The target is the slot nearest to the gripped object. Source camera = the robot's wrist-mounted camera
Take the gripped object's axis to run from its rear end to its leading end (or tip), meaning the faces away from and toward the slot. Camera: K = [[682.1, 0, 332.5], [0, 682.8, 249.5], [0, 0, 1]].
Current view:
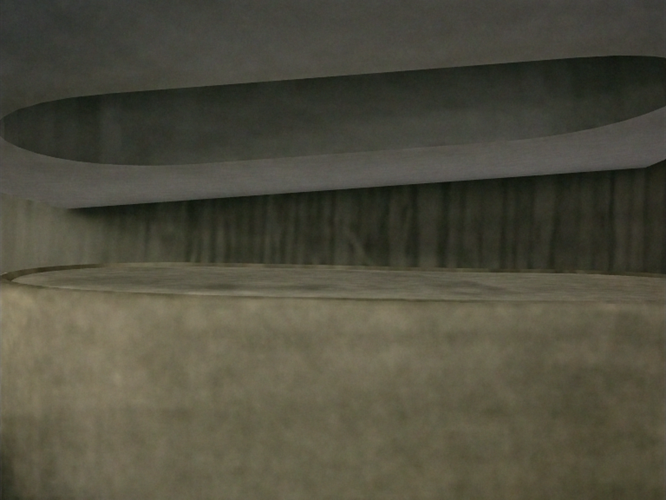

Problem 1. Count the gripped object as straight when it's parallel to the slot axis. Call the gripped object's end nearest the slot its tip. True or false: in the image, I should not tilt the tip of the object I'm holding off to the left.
False
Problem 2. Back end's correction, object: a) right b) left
a
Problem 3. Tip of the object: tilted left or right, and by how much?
Right by 5°
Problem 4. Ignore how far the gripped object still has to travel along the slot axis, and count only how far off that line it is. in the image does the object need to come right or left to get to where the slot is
left
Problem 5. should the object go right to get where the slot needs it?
no
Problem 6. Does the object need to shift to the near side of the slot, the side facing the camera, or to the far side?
far
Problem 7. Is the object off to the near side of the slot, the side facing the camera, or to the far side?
near
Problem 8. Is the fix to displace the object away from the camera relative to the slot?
Yes
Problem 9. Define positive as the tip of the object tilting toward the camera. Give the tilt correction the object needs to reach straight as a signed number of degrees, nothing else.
-6
